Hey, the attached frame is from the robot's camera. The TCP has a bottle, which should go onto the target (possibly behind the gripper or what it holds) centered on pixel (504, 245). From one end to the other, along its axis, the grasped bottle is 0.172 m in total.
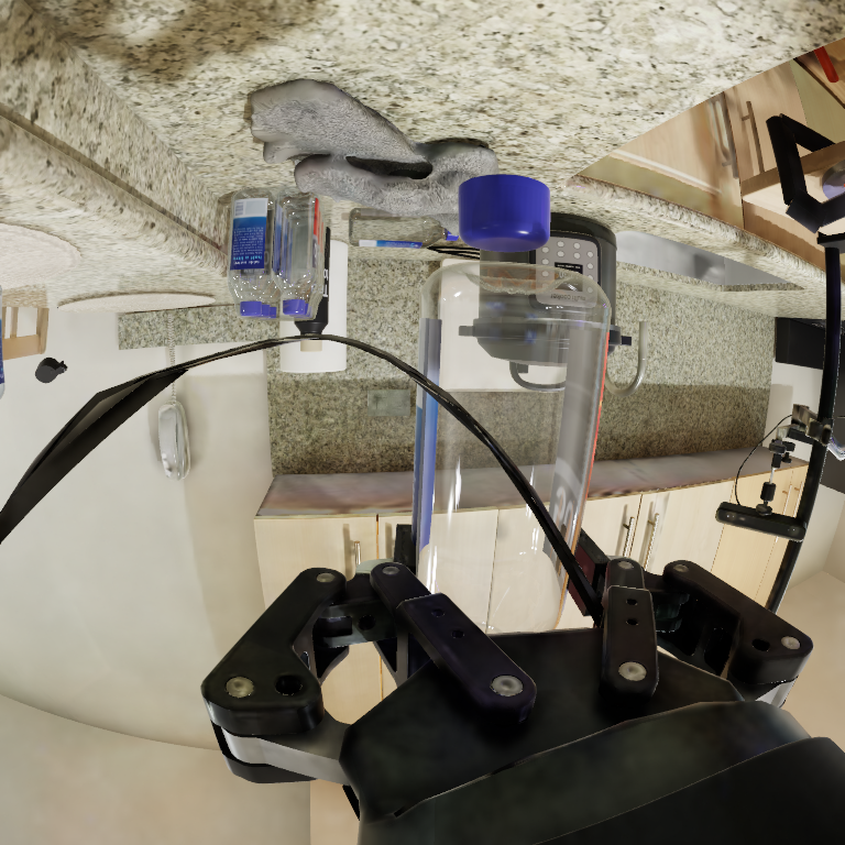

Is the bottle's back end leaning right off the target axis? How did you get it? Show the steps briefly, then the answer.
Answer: Leading end at (514, 271)
50 mm back along its center line: (504, 414)
If it were straight, that would be at (509, 415)
The difference has a component of 4.2 px left
At about 2.82 px/mm, that's 4.2 / 2.82 = 1.5 mm
Its back end leans asin(1.5 / 50) = 2° that way, so its leading end points right
So: No
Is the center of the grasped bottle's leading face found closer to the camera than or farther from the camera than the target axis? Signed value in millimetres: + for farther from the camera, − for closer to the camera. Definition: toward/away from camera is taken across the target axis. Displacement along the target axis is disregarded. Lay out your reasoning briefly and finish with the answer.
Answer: Leading end at (514, 271), target at (504, 245)
Gap along the axis ≈ 8.3 mm
Pushed straight on, it lands at (514, 248)
Its miss has a component of 2.8 px farther from the camera
Scale that way ≈ 0.63 px/mm
Offset = 2.8 / 0.63 = 4.4 mm
So: 4.4
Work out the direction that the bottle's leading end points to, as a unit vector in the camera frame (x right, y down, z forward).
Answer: [0.04, -0.97, -0.24]
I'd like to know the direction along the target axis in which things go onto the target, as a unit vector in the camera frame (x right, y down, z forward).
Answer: [0.02, -0.98, -0.20]
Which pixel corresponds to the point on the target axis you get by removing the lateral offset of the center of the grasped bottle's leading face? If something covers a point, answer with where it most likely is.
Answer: (504, 269)
